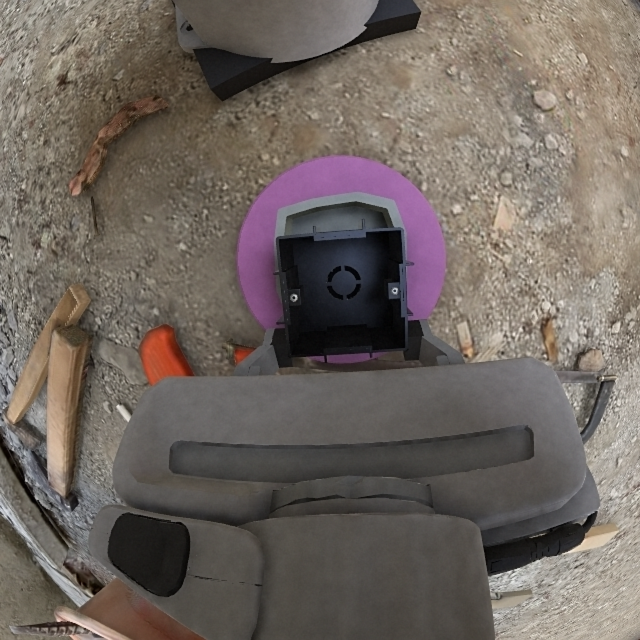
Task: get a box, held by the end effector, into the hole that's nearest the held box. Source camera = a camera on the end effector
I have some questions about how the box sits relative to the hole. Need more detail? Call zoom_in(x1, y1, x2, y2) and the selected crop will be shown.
zoom_in(150, 120, 470, 440)
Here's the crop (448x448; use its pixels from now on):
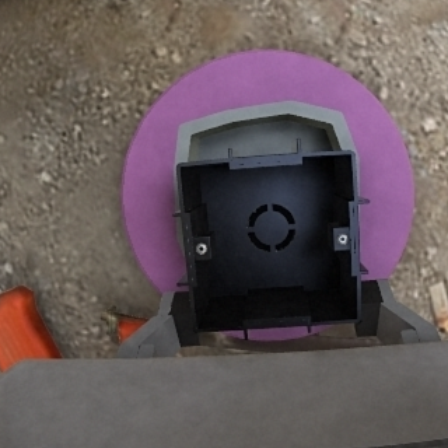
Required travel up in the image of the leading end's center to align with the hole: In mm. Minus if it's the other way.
+14
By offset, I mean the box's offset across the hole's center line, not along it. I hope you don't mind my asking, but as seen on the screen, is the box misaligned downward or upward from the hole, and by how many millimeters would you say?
Downward, 14 mm
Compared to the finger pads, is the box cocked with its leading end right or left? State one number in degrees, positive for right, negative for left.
-0.4
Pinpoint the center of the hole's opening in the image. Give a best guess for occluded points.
[266, 198]
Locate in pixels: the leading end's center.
[271, 227]
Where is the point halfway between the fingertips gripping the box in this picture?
[276, 295]
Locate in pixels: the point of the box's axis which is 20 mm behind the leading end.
[271, 234]
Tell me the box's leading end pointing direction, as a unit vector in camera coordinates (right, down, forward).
[0.07, -0.24, 0.97]
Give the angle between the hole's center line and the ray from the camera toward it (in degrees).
3.6°
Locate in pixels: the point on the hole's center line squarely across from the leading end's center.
[266, 198]
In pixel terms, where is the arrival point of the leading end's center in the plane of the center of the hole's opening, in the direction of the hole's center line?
[271, 227]
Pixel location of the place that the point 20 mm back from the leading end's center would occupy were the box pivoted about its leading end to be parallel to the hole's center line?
[271, 233]
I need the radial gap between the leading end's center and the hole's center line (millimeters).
14 mm
